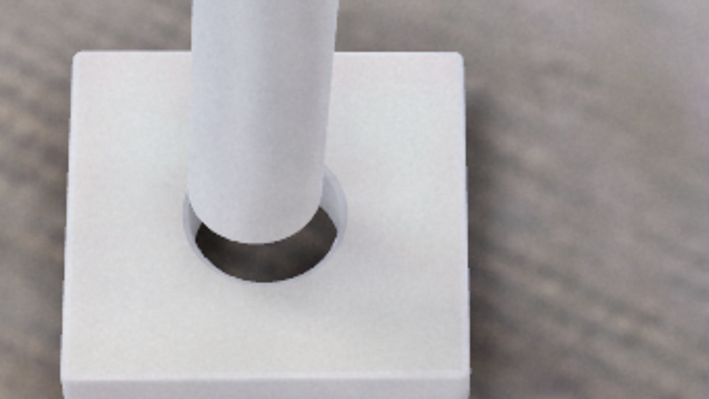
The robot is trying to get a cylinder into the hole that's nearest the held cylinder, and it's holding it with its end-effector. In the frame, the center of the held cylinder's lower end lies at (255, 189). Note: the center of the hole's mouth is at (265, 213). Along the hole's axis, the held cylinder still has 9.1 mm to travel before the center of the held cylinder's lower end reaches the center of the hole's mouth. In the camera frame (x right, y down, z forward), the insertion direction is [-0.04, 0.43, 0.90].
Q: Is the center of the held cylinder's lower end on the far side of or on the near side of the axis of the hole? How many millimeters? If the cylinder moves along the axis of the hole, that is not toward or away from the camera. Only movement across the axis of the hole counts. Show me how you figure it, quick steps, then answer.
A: Bottom at (255, 189), hole at (265, 213)
Gap along the axis ≈ 9.1 mm
Pushed straight in, it lands at (257, 229)
Its miss has a component of 15.1 px to the near side
Scale that way ≈ 7.71 px/mm
Offset = 15.1 / 7.71 = 2.0 mm
Answer: Near side, 2.0 mm
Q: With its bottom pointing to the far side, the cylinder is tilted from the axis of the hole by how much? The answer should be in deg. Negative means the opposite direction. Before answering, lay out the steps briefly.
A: If it were straight, the cylinder would be seen about 30° from end-on
It's seen about 34° from end-on
Its tail end leans 34 - 30 = 4° to the far side, so its bottom points to the near side
Answer: -4
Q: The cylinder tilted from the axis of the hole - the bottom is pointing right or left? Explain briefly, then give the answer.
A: Bottom at (255, 189)
20 mm back along its center line: (258, 82)
If it were straight, that would be at (249, 94)
The difference has a component of 9.2 px right
At about 9.49 px/mm, that's 9.2 / 9.49 = 1.0 mm
Its tail end leans asin(1.0 / 20) = 3° that way, so its bottom points left
Answer: Left
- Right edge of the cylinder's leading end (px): (321, 187)
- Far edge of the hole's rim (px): (261, 147)
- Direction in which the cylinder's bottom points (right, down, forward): [-0.08, 0.50, 0.86]
